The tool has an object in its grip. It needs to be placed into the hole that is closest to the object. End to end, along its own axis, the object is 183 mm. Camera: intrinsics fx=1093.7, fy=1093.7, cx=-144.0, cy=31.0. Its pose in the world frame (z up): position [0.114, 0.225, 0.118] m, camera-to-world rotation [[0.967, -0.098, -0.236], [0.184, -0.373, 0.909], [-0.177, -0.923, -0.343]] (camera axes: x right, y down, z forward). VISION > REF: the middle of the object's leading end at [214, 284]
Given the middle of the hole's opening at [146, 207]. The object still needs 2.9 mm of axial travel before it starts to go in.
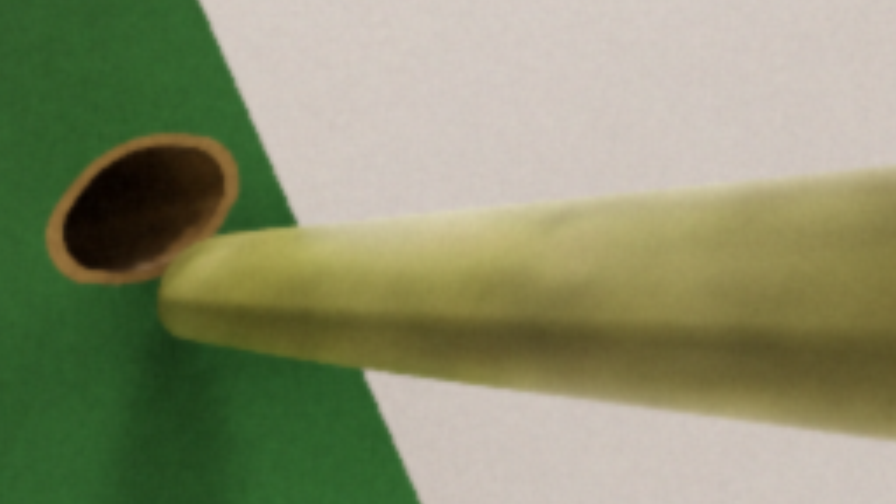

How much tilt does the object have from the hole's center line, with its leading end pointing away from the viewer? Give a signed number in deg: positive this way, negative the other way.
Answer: +14

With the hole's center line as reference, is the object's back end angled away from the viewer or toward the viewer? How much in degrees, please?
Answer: Toward, 14 deg

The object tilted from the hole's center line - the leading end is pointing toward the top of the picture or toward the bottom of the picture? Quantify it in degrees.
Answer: Up, 2 deg

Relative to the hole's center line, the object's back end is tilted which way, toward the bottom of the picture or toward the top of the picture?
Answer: Down

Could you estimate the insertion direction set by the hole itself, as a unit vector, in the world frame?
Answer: [-0.56, 0.66, -0.50]

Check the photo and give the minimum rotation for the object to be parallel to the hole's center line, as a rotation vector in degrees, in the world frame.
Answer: [-3, 7, 12]

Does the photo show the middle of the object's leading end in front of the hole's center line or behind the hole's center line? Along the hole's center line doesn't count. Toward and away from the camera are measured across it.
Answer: Behind

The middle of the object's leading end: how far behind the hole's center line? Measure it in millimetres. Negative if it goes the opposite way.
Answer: +2

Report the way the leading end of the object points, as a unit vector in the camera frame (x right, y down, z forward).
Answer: [-0.10, 0.22, 0.97]

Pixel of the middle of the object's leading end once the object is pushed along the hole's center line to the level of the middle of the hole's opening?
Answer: [191, 286]
